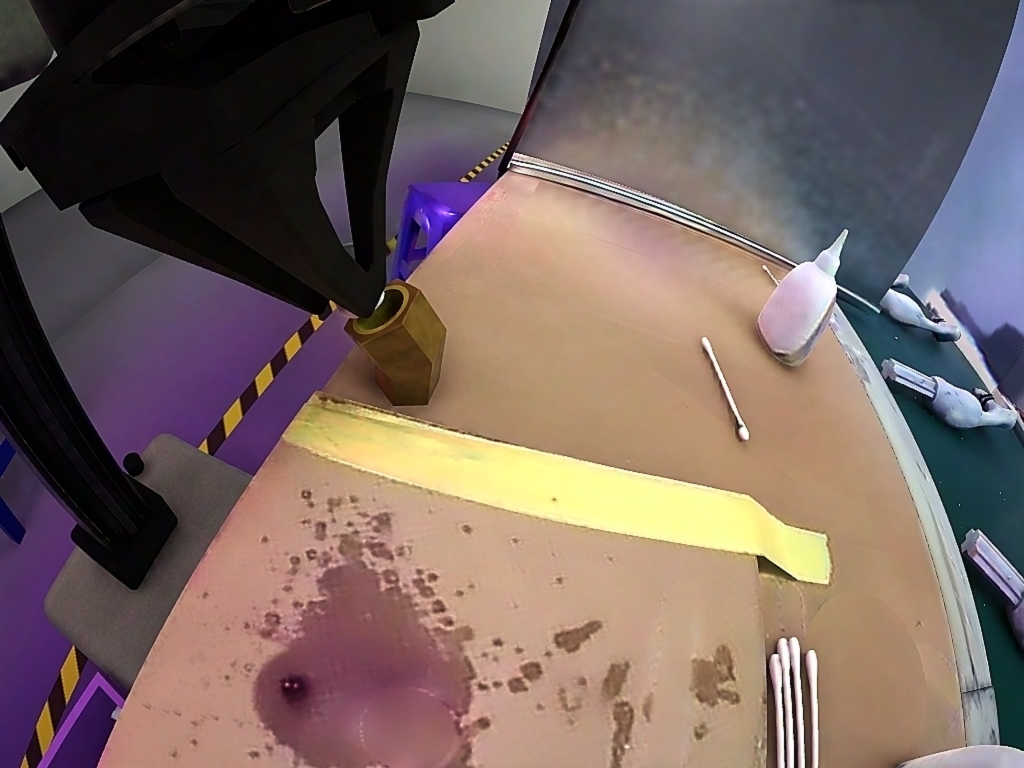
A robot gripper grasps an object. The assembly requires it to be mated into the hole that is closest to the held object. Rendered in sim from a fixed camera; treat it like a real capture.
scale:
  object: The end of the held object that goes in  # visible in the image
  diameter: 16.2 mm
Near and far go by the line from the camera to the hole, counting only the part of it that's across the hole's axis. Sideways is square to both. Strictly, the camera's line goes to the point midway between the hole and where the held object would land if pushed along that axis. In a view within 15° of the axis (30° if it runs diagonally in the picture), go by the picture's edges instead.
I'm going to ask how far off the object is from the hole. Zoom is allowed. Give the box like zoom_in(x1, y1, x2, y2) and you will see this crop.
zoom_in(300, 240, 420, 360)
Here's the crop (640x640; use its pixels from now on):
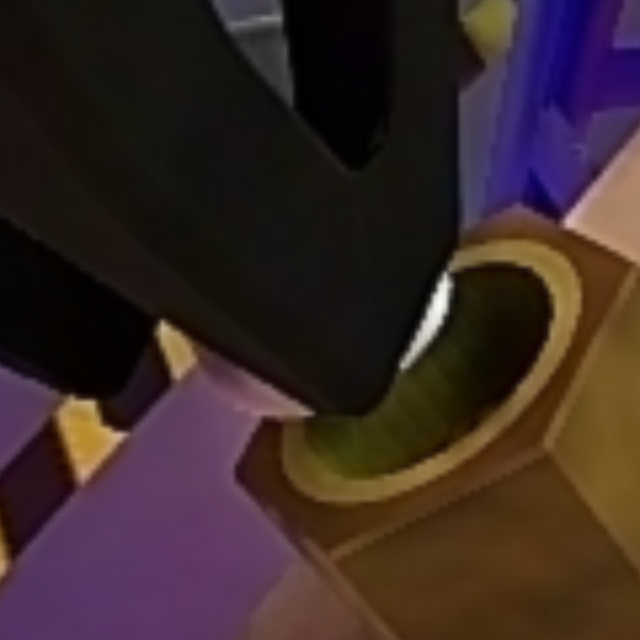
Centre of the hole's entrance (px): (426, 367)
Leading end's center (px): (328, 326)
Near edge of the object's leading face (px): (375, 394)
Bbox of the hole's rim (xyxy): [305, 261, 552, 479]
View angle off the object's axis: 53 degrees
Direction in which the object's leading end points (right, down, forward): [0.11, 0.59, 0.80]
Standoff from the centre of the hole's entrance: 4 mm
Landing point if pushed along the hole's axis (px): (366, 374)
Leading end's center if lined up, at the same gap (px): (389, 317)
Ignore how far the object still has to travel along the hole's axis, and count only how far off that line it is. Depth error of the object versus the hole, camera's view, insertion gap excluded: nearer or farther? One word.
farther
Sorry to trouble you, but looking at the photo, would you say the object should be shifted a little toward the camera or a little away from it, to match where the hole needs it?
toward
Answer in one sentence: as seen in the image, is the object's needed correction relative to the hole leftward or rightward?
Its needed correction is rightward.
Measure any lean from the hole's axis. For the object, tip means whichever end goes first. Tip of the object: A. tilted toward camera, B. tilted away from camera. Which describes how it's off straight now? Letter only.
B
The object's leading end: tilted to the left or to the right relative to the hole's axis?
Left
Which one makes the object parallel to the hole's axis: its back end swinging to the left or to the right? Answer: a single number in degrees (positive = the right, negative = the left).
-10
